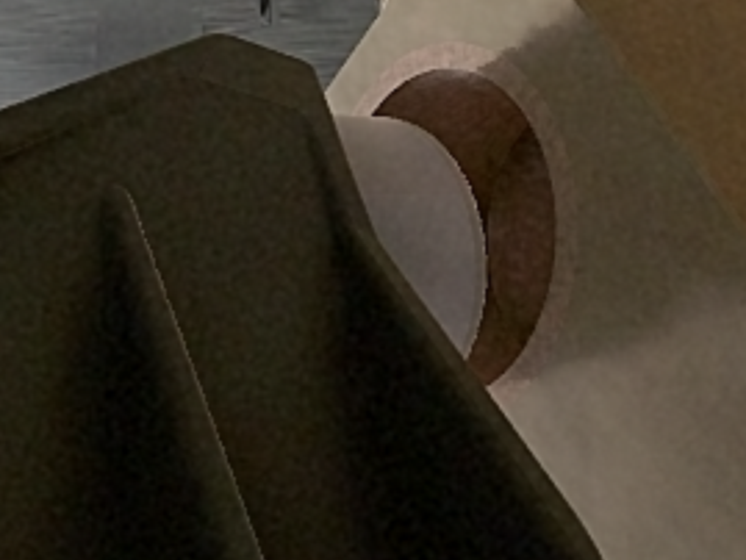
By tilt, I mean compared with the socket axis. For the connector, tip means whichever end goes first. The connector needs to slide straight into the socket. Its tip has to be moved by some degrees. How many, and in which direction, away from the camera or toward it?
1.9 degrees, toward the camera.

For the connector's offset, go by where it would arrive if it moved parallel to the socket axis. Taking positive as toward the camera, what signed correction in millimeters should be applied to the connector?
+6.4 mm

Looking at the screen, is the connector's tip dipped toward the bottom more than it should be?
No

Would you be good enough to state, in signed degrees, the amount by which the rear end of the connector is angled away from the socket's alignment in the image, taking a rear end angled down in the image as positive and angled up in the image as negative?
+2.8°

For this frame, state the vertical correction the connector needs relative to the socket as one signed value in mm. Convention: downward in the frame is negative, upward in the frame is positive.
+3.9 mm
